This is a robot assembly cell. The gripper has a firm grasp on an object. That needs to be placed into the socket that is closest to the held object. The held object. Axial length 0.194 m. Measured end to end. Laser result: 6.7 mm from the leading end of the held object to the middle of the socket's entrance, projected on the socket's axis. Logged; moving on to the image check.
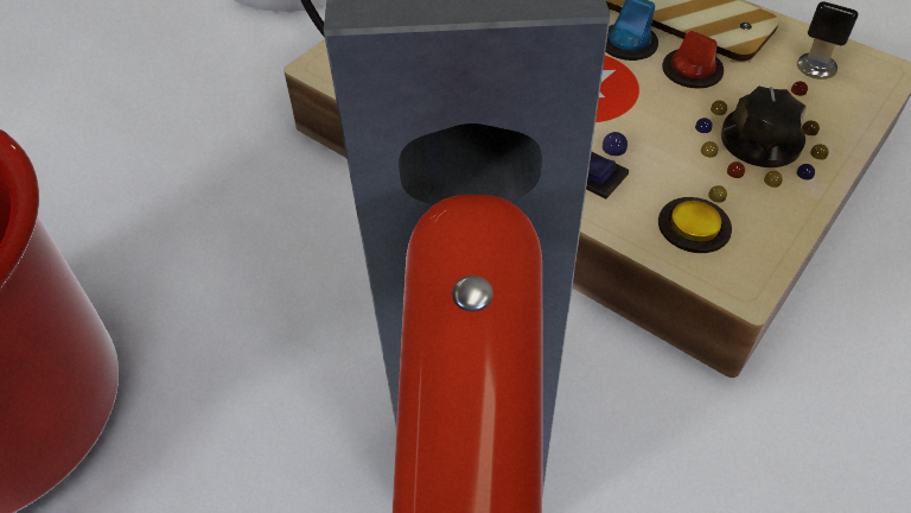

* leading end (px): (475, 200)
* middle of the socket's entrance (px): (470, 168)
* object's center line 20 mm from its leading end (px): (472, 335)
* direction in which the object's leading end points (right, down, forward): [0.04, -0.87, 0.49]
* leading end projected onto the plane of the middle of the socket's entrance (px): (473, 166)
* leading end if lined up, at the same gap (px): (472, 202)
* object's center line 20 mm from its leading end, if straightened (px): (484, 321)
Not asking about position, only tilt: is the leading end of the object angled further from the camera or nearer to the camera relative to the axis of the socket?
nearer
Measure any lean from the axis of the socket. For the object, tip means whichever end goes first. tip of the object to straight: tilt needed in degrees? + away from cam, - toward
+9°
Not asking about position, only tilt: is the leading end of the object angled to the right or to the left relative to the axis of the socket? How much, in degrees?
5° right
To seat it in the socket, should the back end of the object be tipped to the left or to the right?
right
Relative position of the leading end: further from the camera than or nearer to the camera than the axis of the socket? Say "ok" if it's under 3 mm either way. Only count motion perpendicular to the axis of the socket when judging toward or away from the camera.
ok
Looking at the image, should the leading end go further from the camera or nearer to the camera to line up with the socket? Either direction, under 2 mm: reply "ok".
ok
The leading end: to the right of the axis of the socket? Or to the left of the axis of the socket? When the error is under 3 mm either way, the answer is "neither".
neither
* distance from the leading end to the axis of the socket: 0.6 mm
